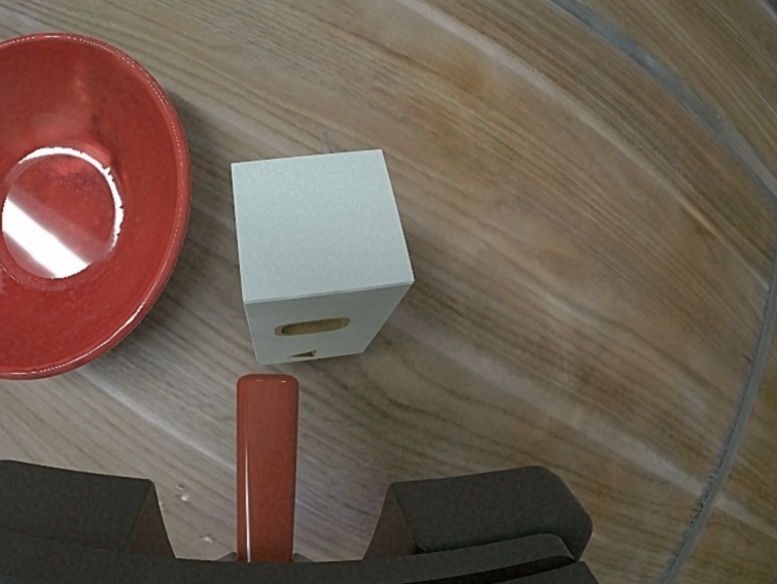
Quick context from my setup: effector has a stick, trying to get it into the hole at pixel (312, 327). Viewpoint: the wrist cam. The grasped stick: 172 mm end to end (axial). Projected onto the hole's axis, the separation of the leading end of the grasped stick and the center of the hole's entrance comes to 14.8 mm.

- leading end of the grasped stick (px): (268, 374)
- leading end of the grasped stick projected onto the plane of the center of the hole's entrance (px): (263, 331)
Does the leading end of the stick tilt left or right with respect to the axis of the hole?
right
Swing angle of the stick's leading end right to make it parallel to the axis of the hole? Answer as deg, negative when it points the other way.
-7
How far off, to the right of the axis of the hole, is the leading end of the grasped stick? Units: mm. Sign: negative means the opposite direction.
-16
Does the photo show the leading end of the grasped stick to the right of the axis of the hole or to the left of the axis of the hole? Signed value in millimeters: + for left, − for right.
16
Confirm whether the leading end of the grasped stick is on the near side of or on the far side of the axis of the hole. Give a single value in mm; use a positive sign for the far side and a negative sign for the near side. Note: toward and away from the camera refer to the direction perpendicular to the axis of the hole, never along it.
-3
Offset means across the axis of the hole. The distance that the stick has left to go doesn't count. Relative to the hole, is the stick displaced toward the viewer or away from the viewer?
Toward the viewer
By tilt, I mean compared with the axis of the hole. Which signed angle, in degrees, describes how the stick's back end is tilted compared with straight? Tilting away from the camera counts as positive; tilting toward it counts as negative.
-3°
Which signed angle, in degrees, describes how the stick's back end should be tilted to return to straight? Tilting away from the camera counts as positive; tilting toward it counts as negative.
+3°
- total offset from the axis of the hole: 17 mm
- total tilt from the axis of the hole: 7°
